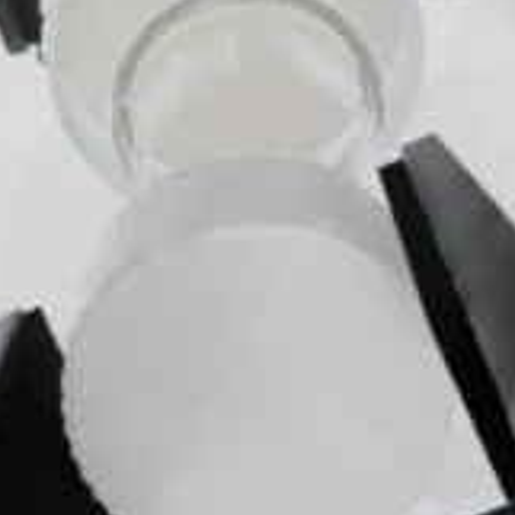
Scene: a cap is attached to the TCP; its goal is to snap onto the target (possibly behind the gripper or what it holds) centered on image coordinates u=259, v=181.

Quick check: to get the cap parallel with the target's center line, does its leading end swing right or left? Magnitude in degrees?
Left, 2°
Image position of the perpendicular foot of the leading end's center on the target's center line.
[281, 299]
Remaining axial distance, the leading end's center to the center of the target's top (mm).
28 mm
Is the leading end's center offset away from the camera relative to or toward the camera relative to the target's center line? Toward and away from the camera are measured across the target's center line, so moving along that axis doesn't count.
Away
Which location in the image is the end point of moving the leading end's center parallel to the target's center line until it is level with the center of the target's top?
[236, 194]
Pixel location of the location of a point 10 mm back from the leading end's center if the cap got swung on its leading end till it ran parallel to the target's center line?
[261, 369]
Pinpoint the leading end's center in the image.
[253, 315]
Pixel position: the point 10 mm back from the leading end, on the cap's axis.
[256, 359]
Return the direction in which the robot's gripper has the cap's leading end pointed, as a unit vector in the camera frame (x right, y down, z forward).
[0.00, -0.16, 0.99]
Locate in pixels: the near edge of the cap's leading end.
[227, 149]
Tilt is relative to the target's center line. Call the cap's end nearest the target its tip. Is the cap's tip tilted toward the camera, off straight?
No.
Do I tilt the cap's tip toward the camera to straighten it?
Yes.
